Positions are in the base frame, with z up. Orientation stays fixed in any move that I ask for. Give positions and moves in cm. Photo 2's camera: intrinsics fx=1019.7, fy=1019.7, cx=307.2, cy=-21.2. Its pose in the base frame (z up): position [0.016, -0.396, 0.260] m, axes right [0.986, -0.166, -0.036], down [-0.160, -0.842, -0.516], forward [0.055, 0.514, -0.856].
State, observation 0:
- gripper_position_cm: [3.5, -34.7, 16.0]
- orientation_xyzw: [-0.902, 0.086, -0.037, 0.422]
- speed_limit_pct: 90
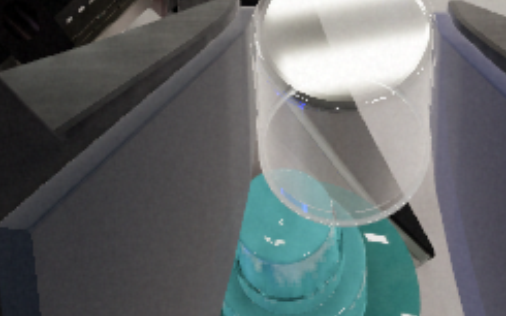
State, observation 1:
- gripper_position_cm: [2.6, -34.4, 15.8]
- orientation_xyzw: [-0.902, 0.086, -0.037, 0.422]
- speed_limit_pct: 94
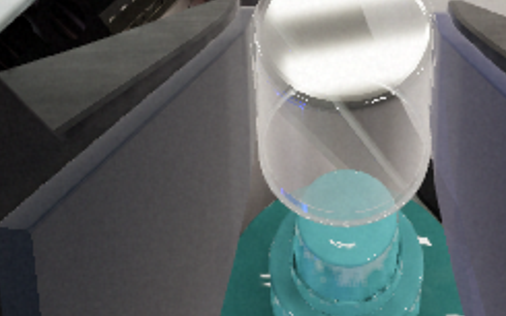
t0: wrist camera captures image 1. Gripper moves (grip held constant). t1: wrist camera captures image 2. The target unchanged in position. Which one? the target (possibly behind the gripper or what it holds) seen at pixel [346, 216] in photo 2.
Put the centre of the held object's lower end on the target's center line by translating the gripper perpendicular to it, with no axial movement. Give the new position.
[2.6, -34.4, 15.8]

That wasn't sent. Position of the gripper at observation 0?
[3.5, -34.7, 16.0]

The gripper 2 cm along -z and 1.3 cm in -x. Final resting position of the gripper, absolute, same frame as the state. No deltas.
[1.3, -34.4, 13.8]
